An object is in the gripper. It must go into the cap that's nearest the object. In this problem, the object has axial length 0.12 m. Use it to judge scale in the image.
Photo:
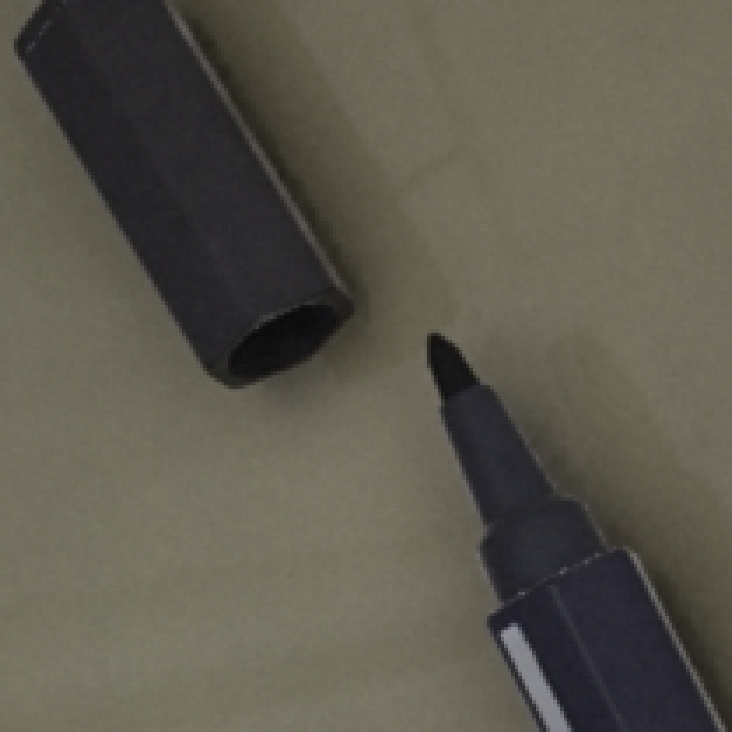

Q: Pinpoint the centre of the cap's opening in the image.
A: (282, 340)
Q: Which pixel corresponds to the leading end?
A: (430, 331)
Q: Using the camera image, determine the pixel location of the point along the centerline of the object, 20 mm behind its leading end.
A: (576, 620)
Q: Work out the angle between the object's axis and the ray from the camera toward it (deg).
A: 74.9°
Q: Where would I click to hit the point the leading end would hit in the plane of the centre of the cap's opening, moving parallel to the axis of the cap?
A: (368, 229)
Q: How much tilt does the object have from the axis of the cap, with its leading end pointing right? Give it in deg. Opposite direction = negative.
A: 4.4
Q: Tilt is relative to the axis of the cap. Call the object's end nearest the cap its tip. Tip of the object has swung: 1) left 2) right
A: 2
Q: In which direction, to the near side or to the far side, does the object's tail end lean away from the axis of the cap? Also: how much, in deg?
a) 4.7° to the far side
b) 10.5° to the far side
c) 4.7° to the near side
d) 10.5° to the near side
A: a
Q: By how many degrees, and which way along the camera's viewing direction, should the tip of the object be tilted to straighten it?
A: 4.7° away from the camera
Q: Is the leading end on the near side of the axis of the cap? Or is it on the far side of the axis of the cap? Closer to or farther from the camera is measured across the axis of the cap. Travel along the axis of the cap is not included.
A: near side
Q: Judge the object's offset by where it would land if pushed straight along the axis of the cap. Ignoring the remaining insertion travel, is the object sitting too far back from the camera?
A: No.
